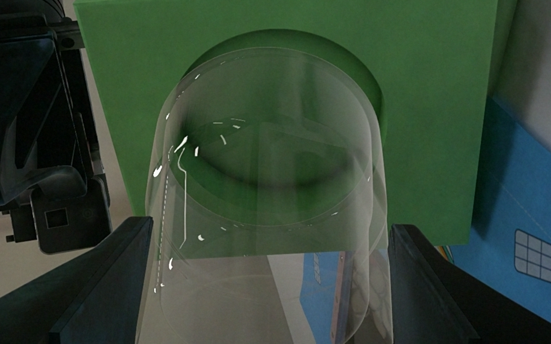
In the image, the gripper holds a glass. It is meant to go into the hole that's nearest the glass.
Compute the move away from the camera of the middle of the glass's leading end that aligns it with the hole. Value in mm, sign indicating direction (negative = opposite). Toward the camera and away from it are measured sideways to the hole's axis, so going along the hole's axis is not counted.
-0.6
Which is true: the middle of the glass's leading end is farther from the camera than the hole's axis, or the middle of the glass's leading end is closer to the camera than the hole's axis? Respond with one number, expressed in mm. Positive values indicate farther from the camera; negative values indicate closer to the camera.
+0.6
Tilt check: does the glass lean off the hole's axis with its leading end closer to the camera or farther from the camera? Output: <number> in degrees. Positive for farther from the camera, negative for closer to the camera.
0
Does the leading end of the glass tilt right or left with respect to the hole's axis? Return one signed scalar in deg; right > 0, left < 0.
0
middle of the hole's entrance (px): (277, 130)
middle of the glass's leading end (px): (267, 147)
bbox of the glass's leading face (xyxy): [156, 45, 378, 229]
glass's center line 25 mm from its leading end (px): (266, 188)
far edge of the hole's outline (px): (274, 213)
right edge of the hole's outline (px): (386, 133)
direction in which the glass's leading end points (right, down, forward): [0.02, -0.56, 0.83]
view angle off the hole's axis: 33 degrees
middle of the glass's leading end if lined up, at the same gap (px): (277, 146)
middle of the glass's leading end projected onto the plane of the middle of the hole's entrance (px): (268, 131)
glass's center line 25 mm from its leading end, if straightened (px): (265, 188)
